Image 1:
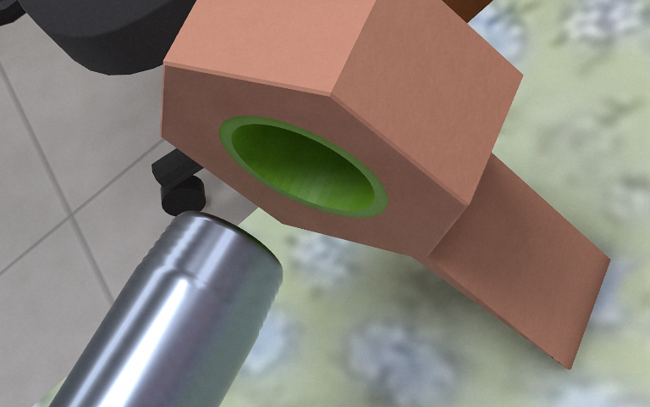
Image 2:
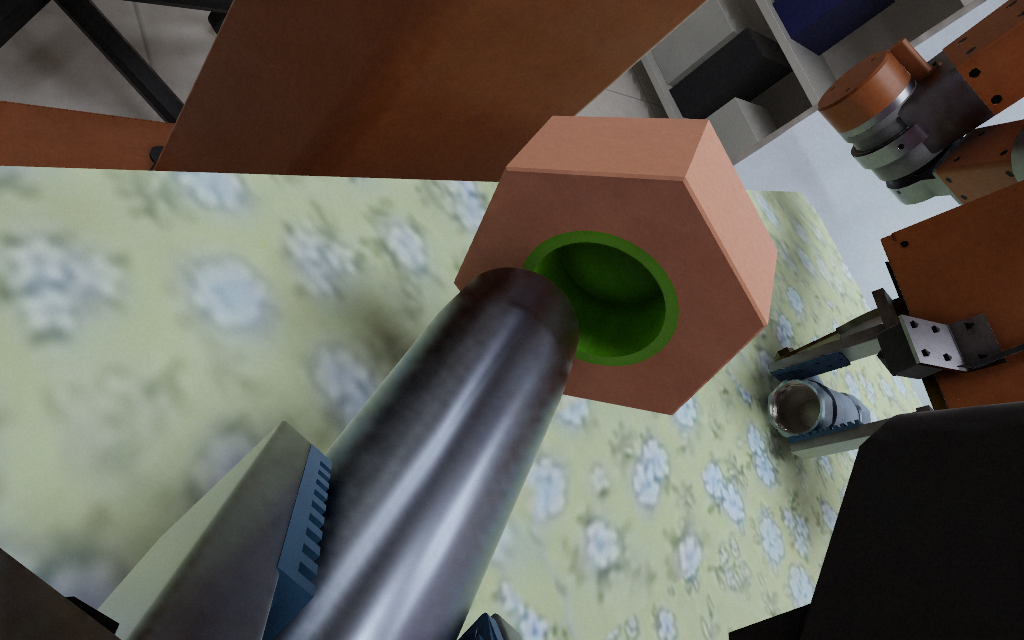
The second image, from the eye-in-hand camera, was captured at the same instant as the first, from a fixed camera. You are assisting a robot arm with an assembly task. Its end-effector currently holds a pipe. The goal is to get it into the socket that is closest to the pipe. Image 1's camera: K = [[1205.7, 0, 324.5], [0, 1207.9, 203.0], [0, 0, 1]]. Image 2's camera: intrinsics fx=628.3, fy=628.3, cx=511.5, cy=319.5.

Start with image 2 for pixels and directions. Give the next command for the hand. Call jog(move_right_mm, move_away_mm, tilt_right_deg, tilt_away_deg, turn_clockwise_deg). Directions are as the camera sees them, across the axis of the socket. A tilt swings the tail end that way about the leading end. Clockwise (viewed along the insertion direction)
jog(14.4, 1.5, -1, 5, 0)
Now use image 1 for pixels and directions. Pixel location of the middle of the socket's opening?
(302, 169)
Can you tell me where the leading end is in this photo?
(230, 246)
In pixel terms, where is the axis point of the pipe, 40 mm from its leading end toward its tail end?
(143, 392)
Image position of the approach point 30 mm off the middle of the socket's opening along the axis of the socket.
(248, 281)
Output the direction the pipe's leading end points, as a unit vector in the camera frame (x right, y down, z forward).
[0.45, -0.80, 0.40]
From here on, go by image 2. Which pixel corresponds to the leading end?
(520, 319)
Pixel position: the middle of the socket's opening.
(595, 303)
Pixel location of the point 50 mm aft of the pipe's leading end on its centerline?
(428, 471)
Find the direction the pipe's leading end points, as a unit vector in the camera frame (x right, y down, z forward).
[0.34, -0.54, 0.77]
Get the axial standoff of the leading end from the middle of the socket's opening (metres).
0.0206 m
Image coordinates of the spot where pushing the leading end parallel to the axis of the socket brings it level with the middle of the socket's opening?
(549, 272)
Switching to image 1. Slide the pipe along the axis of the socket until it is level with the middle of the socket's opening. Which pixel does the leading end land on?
(266, 173)
